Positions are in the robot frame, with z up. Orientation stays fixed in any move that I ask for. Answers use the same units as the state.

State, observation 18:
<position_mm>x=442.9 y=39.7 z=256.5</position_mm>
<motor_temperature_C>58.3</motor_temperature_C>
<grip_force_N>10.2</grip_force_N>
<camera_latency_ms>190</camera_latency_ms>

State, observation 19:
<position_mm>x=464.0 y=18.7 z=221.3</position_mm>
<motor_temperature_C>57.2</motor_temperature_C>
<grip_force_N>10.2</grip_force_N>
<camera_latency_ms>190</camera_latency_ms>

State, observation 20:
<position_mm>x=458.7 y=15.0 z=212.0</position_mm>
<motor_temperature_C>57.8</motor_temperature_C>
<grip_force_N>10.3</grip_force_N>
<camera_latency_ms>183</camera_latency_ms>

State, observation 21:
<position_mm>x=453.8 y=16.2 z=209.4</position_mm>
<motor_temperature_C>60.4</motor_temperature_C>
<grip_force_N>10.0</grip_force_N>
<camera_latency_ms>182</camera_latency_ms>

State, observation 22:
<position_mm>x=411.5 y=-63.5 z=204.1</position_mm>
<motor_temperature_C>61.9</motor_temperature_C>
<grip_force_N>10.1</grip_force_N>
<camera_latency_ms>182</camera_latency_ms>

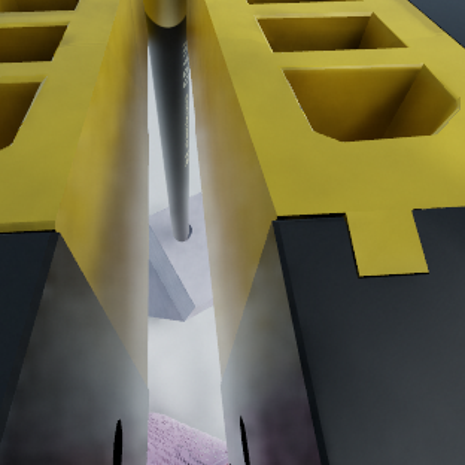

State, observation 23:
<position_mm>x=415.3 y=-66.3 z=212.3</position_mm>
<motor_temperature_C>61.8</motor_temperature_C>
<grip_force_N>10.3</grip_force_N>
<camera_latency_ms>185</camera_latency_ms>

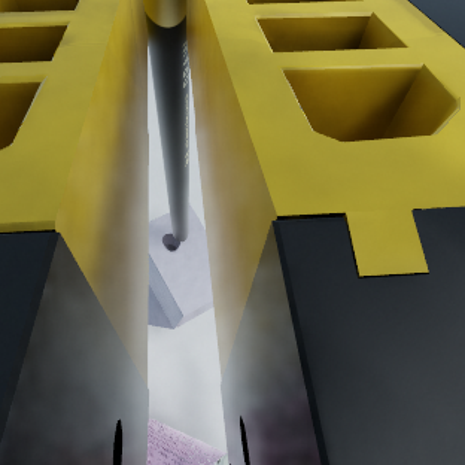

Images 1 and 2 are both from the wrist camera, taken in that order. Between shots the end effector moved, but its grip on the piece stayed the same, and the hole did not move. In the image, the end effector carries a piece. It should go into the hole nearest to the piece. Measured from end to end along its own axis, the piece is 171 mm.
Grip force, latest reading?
10.3 N
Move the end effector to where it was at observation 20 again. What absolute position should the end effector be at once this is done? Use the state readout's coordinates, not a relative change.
x=458.7 y=15.0 z=212.0
